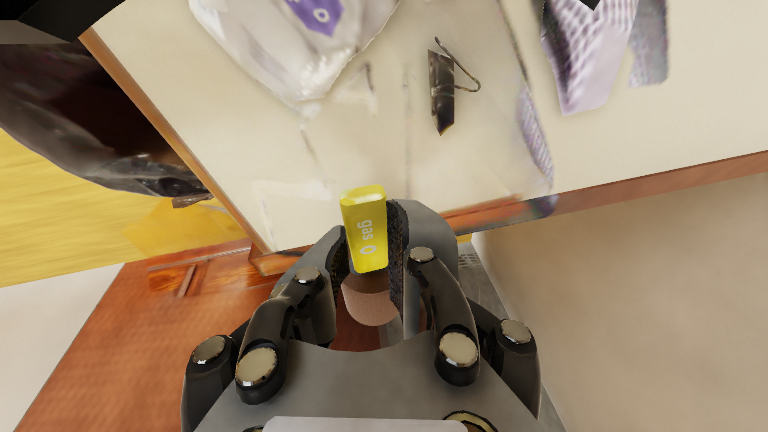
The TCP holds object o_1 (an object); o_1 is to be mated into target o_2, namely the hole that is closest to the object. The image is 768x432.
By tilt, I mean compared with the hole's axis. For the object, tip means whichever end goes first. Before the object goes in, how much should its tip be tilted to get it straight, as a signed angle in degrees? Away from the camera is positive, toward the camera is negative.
-4°
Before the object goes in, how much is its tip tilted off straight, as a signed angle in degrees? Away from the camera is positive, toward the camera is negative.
+4°
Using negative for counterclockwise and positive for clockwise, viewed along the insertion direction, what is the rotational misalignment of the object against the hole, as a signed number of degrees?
-4°
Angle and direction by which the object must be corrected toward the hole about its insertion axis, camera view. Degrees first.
4° clockwise
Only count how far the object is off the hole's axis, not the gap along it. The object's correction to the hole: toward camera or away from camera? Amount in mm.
Away from camera, 3 mm.
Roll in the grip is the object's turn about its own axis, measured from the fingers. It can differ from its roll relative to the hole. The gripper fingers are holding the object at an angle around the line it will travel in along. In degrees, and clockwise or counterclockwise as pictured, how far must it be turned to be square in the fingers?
10 degrees, clockwise
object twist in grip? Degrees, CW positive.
-10°
